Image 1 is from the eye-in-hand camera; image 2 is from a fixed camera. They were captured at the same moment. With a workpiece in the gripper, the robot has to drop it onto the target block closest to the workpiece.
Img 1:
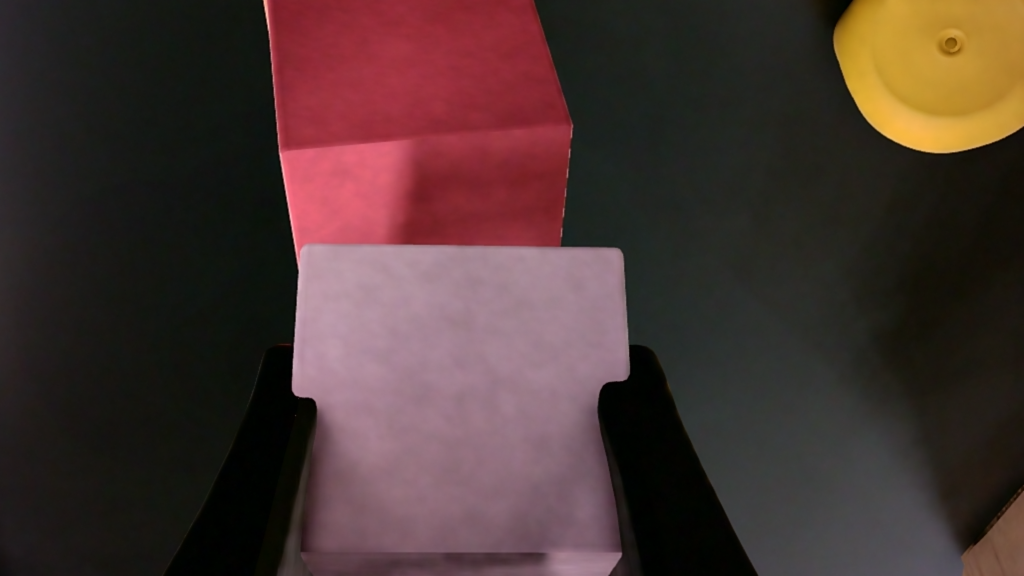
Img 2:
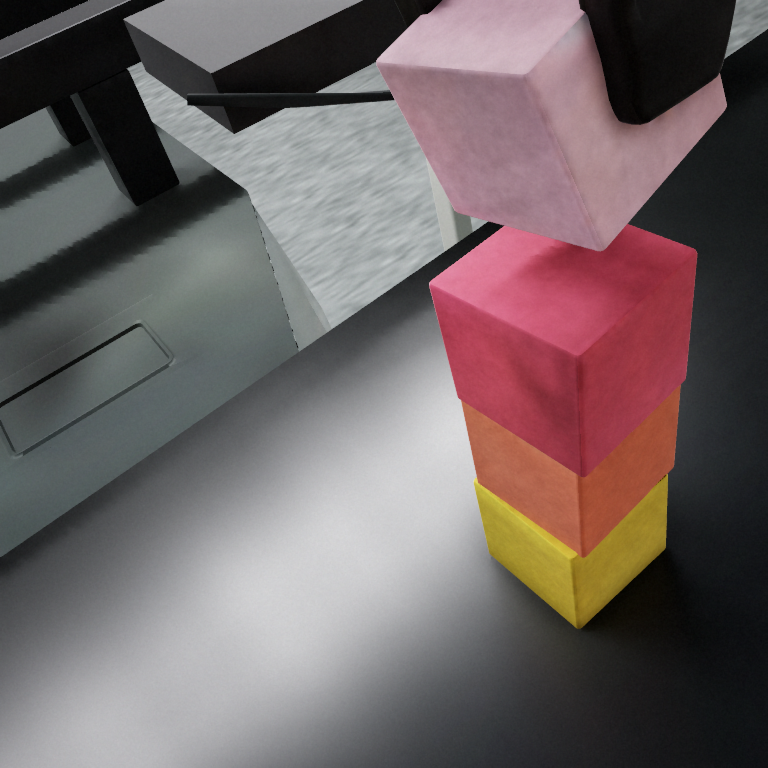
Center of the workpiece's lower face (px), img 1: (459, 306)
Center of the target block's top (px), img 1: (432, 231)
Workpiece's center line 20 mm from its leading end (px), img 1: (458, 467)
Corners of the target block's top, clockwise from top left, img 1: (277, 151), (577, 121), (558, 295), (306, 325)
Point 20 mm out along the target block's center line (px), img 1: (453, 352)
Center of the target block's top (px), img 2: (558, 265)
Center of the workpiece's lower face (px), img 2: (583, 164)
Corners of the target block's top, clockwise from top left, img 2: (425, 281), (546, 190), (702, 248), (574, 360)
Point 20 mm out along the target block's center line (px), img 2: (551, 173)
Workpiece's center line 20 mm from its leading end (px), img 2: (544, 67)
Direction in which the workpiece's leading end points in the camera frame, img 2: [0.47, 0.59, 0.66]
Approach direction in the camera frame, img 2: [0.21, 0.69, 0.69]
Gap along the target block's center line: 18.3 mm
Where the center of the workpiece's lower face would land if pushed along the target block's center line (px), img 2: (587, 247)
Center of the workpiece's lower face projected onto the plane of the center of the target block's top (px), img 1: (438, 195)
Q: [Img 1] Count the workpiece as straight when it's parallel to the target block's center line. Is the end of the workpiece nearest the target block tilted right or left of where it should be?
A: right
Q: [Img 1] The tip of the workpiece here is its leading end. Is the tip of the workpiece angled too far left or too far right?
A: Too far right
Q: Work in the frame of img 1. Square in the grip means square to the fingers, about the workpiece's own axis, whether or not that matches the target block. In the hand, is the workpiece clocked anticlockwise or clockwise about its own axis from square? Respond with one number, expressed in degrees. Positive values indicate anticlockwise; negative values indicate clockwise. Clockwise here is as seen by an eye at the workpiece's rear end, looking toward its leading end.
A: -0.9
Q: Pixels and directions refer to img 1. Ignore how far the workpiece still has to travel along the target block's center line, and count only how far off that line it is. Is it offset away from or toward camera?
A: Toward
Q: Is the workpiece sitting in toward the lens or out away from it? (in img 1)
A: in
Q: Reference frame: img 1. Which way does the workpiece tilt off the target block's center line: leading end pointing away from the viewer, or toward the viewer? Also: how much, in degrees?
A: 12.7° toward
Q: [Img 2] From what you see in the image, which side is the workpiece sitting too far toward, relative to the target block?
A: The right
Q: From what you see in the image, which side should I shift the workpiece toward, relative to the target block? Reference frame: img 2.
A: The left
